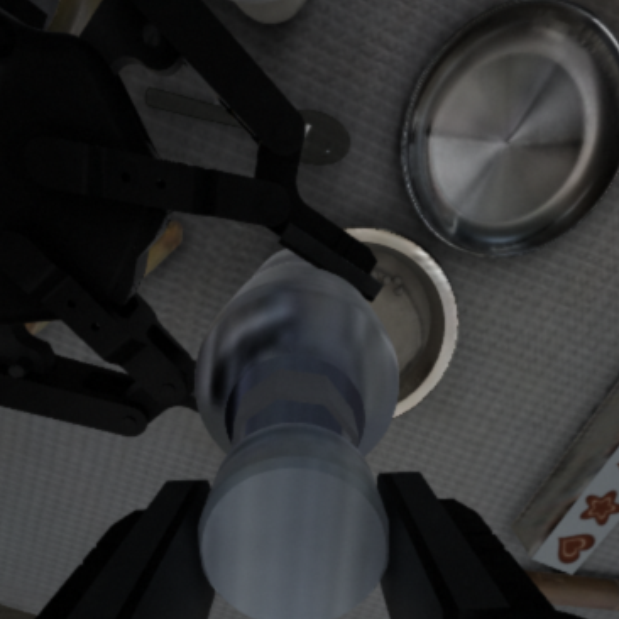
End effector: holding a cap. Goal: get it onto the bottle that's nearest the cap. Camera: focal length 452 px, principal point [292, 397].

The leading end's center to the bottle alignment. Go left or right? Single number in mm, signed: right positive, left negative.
-0.8
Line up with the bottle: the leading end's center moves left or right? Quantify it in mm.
left, 0.8 mm
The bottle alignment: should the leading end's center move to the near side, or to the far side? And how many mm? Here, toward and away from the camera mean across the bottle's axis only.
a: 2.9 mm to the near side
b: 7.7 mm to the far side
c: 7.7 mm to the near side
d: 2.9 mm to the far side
c
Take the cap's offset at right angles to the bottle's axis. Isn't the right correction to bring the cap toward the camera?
Yes
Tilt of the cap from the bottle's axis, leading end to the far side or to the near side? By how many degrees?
far side, 6 degrees
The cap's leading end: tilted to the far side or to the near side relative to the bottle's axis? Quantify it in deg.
far side, 6 degrees
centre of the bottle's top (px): [292, 451]
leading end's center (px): [294, 499]
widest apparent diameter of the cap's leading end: 162 px
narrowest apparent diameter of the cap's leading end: 144 px
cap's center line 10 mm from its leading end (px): [294, 528]
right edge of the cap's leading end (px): [375, 502]
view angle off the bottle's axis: 29 degrees
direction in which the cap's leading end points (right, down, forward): [0.01, -0.29, 0.96]
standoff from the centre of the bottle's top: 4.8 mm
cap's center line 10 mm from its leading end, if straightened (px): [292, 533]
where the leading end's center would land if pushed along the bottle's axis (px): [295, 485]
